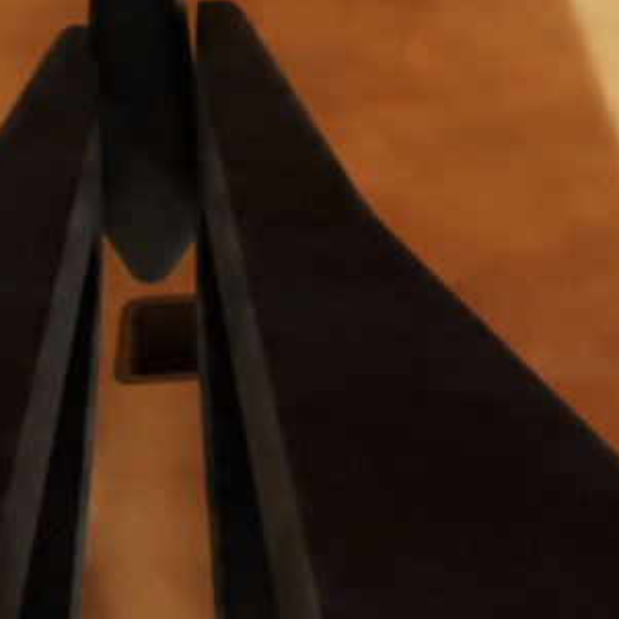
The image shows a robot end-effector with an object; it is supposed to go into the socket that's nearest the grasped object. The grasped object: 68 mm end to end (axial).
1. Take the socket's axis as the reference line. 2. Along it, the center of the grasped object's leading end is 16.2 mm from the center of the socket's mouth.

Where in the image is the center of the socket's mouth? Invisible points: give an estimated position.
(180, 336)
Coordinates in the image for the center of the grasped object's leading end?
(155, 266)
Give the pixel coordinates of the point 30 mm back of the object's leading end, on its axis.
(143, 13)
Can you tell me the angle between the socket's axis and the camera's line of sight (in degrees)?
33.4 deg
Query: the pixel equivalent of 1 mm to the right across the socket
10.7
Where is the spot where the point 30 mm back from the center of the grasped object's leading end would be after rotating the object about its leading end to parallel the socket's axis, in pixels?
(166, 11)
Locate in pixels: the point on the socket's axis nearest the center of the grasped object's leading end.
(187, 225)
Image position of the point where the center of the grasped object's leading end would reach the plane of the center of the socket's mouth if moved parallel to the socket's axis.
(150, 377)
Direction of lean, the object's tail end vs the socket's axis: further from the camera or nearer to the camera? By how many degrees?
nearer, 0.7 deg
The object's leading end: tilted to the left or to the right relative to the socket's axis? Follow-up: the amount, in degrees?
right, 3.2 deg
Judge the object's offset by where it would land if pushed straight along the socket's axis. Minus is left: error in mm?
-2.6 mm
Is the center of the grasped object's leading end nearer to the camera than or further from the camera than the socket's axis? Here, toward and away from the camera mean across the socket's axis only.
nearer
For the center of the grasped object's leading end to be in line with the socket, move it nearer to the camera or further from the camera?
further
